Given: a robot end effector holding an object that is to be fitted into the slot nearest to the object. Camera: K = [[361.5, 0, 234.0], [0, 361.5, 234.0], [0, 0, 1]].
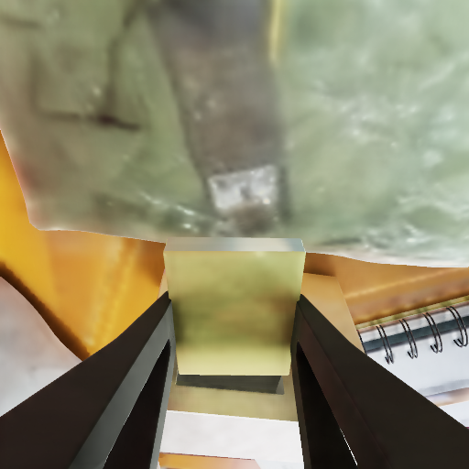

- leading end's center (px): (234, 367)
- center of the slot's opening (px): (230, 379)
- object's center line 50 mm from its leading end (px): (235, 247)
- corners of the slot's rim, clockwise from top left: (178, 363), (282, 374), (284, 395), (175, 385)
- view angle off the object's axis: 38°
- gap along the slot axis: 7.2 mm
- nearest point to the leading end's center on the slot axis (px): (233, 366)
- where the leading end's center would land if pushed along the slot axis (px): (230, 379)
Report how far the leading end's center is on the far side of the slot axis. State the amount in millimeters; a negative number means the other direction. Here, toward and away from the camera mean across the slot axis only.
-0.1
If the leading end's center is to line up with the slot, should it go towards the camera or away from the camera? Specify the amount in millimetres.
away, 0.1 mm
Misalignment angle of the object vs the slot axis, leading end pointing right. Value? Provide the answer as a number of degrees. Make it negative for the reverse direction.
9
